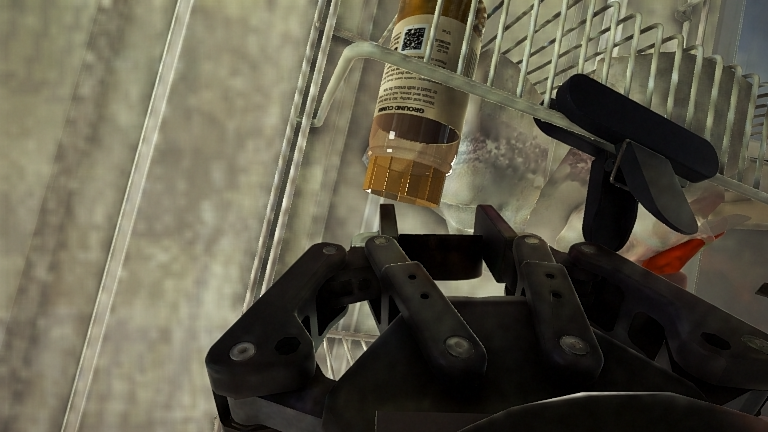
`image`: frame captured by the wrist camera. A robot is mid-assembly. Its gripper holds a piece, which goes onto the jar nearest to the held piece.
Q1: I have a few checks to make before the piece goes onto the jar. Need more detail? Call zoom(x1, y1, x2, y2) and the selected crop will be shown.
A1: zoom(310, 80, 580, 350)
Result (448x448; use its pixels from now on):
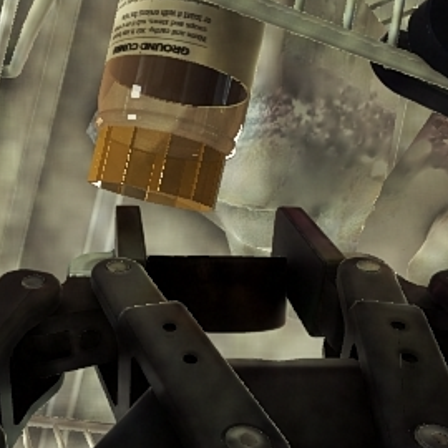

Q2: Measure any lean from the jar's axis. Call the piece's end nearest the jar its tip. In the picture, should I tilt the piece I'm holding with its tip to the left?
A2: No

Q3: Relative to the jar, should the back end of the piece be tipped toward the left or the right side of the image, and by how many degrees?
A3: Toward the left side, 12.3 degrees
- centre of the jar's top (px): (151, 197)
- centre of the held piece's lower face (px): (208, 256)
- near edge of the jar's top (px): (148, 189)
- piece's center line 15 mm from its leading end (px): (208, 307)
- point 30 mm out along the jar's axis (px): (128, 295)
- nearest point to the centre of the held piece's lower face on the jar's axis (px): (141, 240)
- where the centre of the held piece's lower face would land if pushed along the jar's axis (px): (218, 212)
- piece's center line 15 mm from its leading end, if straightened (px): (197, 306)
